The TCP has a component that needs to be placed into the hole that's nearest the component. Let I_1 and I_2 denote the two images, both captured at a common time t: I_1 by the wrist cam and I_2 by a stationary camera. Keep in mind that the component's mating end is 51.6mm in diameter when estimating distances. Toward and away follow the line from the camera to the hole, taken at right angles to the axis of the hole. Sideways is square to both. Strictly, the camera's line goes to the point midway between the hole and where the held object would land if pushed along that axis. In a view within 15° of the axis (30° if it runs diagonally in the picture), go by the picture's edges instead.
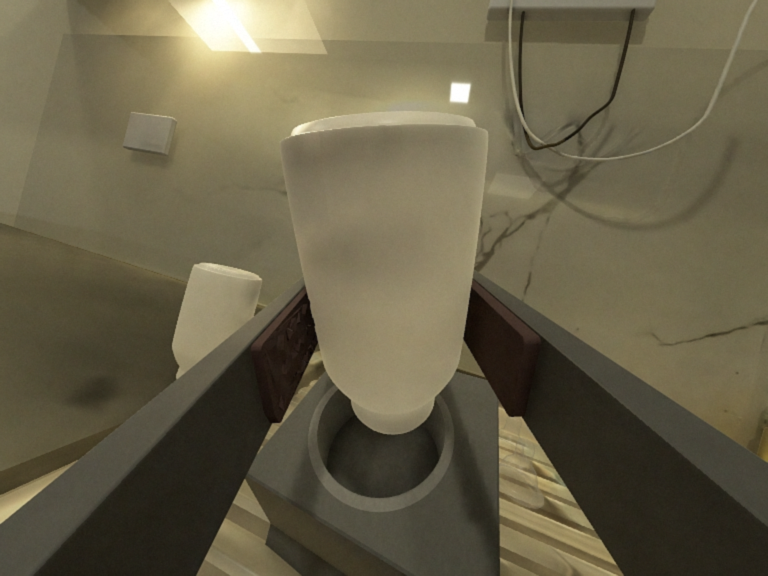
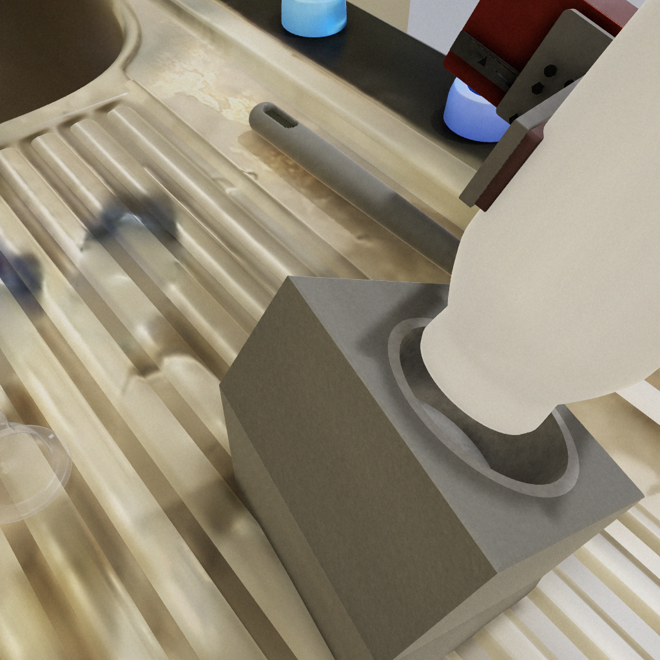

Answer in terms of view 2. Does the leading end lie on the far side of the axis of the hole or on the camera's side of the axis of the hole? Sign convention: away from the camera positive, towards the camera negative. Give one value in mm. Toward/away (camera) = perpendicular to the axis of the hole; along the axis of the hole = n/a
-7.6
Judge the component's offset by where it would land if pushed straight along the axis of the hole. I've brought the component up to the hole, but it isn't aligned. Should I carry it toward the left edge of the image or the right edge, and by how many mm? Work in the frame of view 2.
The right edge, 4.9 mm
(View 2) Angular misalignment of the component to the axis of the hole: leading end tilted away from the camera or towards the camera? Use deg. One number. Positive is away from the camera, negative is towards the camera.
0
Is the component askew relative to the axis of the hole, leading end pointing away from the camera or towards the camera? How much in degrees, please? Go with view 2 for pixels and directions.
0°
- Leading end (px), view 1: (392, 395)
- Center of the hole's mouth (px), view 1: (381, 420)
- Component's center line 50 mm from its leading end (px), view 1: (388, 299)
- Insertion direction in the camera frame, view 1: [0.03, 0.89, 0.46]
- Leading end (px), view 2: (477, 379)
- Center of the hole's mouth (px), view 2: (485, 398)
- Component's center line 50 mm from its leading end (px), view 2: (621, 229)
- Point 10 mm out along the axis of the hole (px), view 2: (508, 373)
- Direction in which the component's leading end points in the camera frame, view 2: [-0.51, 0.69, 0.52]
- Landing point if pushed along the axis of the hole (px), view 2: (462, 395)
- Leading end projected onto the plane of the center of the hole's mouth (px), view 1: (392, 404)
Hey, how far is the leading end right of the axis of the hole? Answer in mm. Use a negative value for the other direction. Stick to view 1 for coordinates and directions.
+5.4
